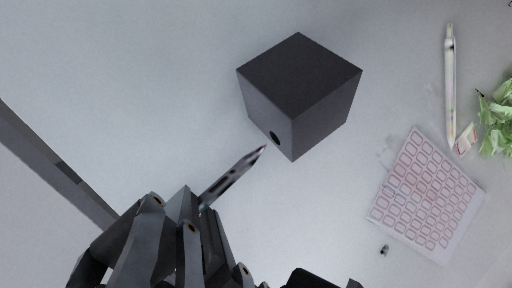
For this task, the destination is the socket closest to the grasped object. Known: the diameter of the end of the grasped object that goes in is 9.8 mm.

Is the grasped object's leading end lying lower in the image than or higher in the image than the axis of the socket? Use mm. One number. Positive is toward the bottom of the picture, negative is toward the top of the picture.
0
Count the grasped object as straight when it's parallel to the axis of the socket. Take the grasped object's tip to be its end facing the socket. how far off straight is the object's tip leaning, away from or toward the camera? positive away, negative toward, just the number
-11°
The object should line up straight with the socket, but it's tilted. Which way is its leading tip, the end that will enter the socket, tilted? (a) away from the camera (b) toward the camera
b
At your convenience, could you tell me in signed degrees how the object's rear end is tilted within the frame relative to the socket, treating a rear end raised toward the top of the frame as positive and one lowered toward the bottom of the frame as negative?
-6°
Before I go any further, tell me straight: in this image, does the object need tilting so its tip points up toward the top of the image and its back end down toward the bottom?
No
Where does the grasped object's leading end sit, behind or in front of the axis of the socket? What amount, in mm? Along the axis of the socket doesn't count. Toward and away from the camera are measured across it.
Hard to tell from this view: somewhere between 3 mm in front and 7 mm behind. A closer look or another angle would help.
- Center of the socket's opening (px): [274, 138]
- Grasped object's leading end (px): [267, 144]
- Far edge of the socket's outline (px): [272, 139]
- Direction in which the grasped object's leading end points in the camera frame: [0.75, -0.67, 0.03]
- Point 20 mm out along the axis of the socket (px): [252, 154]
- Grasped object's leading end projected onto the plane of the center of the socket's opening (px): [275, 138]
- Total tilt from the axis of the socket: 12 deg
